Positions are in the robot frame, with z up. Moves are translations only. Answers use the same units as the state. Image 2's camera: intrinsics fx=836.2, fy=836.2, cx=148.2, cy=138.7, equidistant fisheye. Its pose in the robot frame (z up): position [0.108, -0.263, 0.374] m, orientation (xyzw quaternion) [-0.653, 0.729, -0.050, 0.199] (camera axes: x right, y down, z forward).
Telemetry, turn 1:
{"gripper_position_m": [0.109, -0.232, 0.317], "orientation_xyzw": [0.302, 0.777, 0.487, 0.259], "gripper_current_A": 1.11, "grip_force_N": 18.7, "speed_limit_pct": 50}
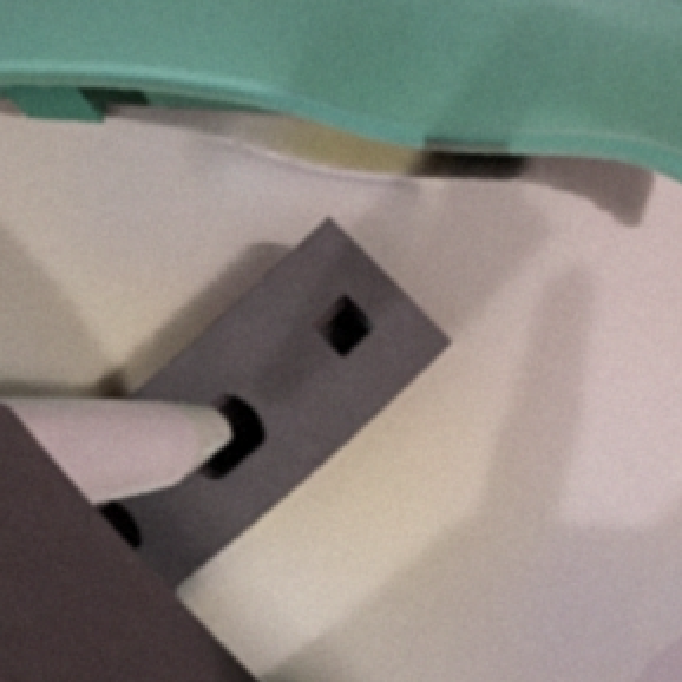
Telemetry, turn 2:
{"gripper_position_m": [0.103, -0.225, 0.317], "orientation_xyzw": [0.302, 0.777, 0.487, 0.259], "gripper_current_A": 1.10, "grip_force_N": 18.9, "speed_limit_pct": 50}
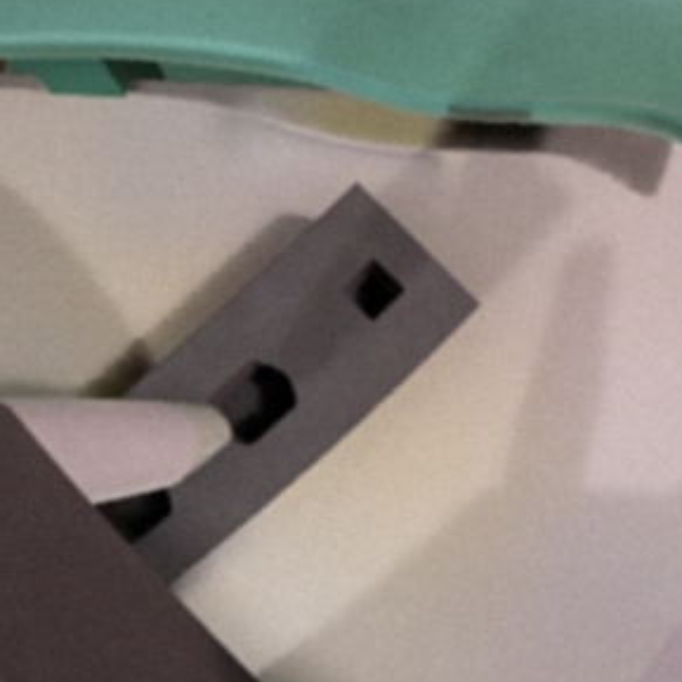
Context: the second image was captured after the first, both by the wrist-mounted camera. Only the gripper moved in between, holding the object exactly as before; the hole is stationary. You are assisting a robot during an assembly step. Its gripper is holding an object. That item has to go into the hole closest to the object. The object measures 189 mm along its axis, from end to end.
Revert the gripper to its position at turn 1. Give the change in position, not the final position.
[0.006, -0.007, 0.000]
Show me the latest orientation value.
[0.302, 0.777, 0.487, 0.259]
